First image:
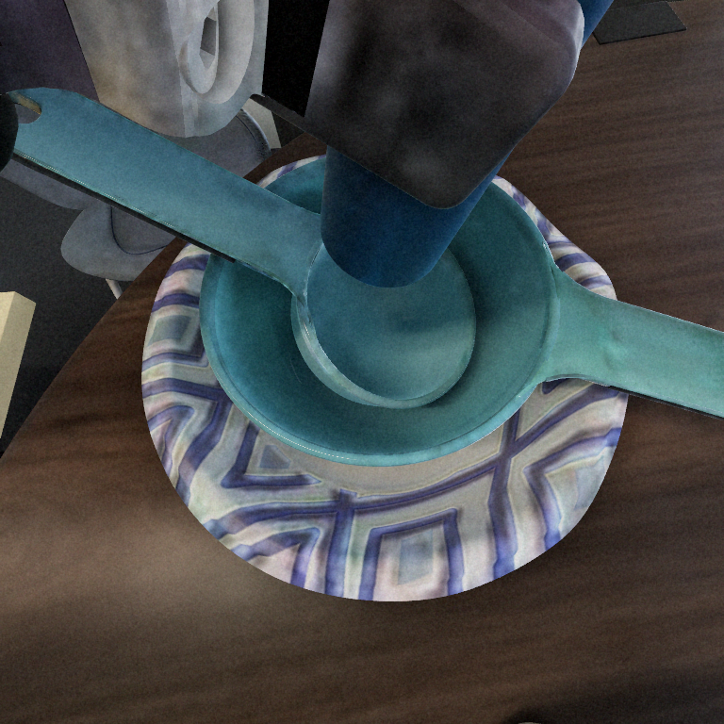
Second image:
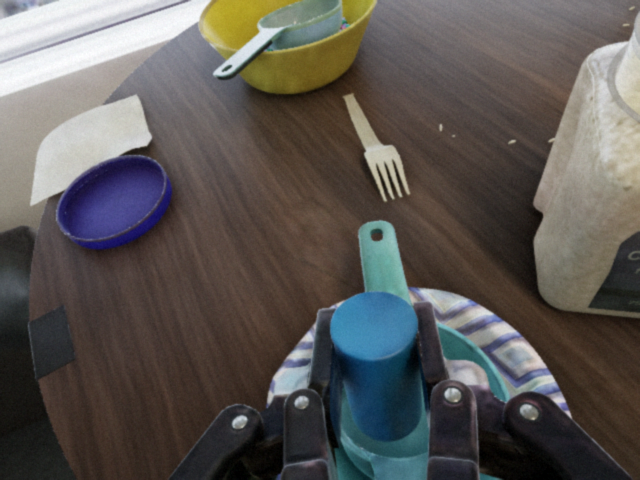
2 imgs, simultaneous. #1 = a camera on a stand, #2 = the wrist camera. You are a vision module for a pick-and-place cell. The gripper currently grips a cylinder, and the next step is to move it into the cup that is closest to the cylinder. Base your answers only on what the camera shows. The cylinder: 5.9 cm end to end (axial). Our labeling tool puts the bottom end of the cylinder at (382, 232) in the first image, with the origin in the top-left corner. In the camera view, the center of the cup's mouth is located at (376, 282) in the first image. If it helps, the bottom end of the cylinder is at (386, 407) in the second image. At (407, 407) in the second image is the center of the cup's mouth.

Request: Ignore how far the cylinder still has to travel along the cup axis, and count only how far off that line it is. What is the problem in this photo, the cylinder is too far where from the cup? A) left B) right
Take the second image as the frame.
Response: A

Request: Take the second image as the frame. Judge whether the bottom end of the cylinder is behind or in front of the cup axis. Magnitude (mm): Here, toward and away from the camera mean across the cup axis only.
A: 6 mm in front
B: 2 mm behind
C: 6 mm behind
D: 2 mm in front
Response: D

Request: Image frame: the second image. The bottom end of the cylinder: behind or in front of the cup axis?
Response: In front

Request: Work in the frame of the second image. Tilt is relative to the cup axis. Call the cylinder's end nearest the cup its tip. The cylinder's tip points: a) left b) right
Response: b

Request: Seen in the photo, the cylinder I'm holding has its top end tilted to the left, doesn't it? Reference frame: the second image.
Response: Yes

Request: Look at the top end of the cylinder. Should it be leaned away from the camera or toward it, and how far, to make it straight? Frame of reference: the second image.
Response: Toward the camera, 12 degrees

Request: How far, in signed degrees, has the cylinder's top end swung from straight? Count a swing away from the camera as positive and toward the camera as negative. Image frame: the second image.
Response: +12°

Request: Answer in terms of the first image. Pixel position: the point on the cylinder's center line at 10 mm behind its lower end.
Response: (392, 204)

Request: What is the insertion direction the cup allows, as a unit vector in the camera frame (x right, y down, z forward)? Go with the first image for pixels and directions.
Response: [0.04, 0.33, 0.94]

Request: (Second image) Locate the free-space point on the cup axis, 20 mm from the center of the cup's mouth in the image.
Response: (407, 393)

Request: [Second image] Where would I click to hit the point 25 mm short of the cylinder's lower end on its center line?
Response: (381, 376)

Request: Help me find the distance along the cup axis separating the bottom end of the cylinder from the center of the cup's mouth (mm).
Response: 7

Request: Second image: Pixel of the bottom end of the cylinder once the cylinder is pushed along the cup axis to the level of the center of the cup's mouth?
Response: (386, 412)

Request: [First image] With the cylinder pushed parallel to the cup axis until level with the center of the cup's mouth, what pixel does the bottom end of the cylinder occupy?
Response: (382, 251)

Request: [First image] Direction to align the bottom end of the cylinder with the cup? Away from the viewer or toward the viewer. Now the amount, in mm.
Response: 9 mm toward

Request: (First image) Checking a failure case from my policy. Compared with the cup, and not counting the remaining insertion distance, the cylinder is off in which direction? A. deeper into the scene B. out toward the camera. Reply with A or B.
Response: A
